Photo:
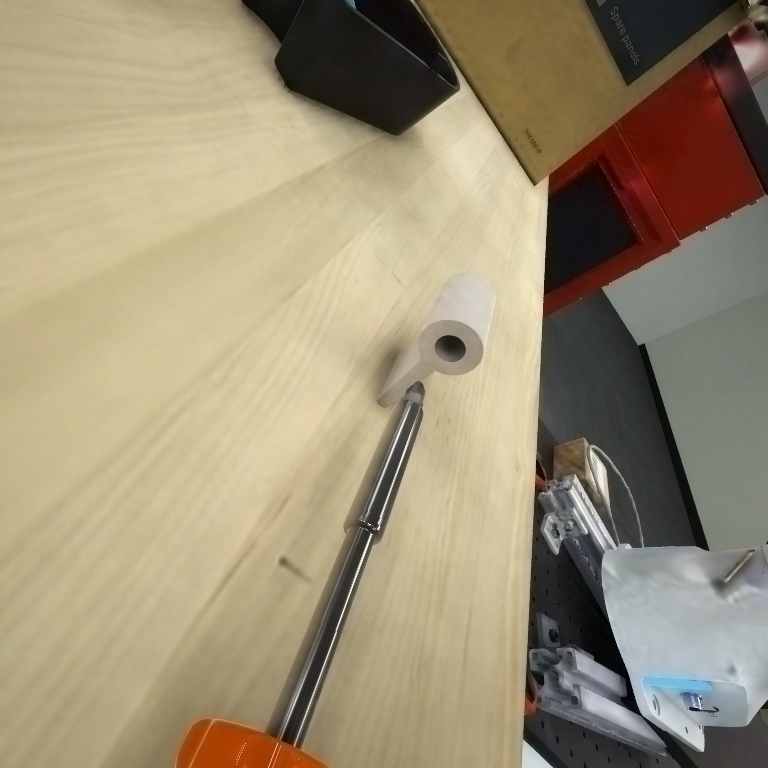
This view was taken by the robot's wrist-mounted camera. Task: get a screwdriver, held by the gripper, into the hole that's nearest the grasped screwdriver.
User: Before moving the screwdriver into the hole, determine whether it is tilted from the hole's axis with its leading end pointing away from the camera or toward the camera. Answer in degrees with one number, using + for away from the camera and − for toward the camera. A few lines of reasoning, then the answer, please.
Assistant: If it were straight, the screwdriver would be seen about 39° from end-on
It's seen about 39° from end-on
Its back end leans 39 - 39 = 0°
=> 0
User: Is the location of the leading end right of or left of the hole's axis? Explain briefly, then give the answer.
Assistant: Leading end at (419, 383), hole at (450, 348)
Gap along the axis ≈ 27.8 mm
Pushed straight in, it lands at (435, 342)
Its miss has a component of 15.9 px left
Scale that way ≈ 2.53 px/mm
Offset = 15.9 / 2.53 = 6.3 mm
=> left
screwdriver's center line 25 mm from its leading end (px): (400, 432)
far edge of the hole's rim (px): (445, 360)
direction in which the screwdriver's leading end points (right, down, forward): [0.29, -0.59, 0.75]
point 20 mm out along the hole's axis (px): (440, 377)
